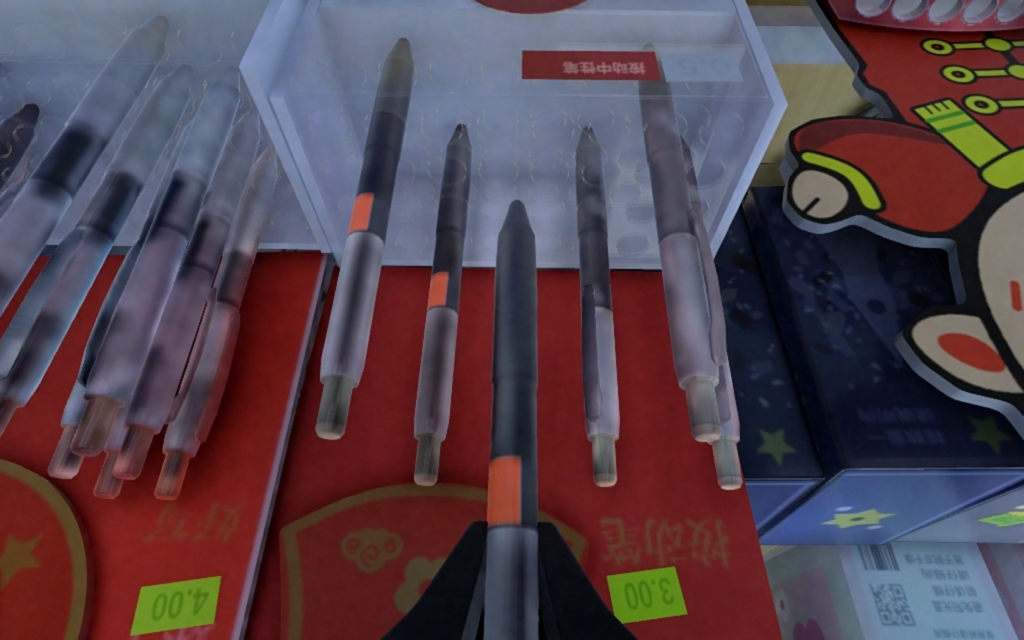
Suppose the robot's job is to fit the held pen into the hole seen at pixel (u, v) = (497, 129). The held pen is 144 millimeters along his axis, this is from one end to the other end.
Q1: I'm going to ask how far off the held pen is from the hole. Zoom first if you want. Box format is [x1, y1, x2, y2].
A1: [400, 50, 660, 310]
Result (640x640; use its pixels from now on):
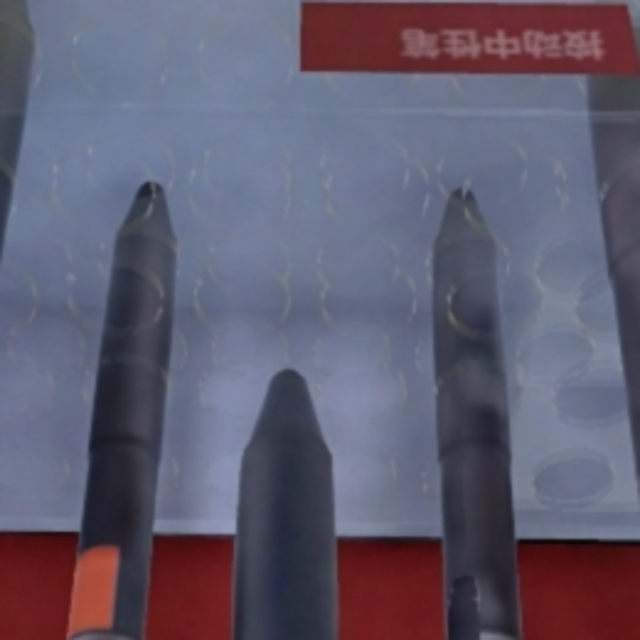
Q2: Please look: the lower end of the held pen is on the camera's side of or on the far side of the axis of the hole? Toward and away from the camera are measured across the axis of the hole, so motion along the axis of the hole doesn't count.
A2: far side
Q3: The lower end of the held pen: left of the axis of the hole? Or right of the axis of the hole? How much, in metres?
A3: 0.006 m right
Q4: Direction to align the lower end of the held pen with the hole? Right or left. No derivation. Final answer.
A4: left
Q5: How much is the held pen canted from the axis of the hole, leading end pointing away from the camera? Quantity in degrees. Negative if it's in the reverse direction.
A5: 0
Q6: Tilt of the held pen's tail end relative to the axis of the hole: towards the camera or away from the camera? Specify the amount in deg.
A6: 0 deg
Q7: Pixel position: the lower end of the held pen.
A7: [288, 375]
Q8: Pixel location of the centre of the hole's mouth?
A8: [240, 196]
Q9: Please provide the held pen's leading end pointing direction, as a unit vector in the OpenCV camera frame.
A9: [0.02, -0.83, 0.56]
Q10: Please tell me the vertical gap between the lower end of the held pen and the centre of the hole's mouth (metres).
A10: 0.029
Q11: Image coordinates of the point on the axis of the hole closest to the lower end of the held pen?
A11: [232, 355]
